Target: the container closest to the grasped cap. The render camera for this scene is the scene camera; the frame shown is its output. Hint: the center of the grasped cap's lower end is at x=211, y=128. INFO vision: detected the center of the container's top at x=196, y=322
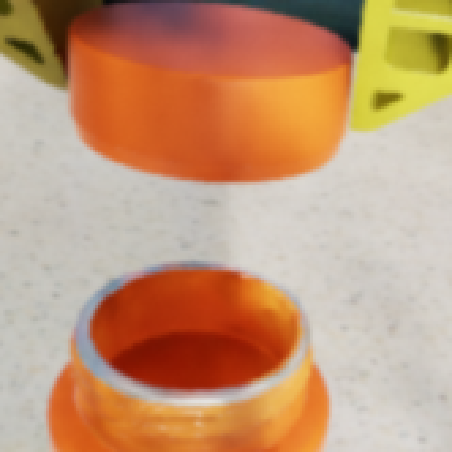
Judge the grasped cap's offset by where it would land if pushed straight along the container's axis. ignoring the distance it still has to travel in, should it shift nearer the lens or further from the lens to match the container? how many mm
nearer the lens, 28 mm

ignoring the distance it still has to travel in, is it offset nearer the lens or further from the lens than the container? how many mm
further from the lens, 28 mm

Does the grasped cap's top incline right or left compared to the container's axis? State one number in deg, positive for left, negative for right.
-0.8

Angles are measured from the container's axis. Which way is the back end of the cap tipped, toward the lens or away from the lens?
Away from the lens

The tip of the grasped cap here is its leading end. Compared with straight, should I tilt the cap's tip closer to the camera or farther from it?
Farther from the camera.
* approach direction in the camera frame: [-0.13, 0.85, 0.51]
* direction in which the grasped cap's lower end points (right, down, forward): [-0.14, 0.87, 0.48]
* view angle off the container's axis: 53.3°
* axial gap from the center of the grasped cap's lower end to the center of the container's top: 26 mm
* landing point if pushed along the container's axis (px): x=207, y=242
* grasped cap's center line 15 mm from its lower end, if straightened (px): x=214, y=52
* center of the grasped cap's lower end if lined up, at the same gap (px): x=200, y=196
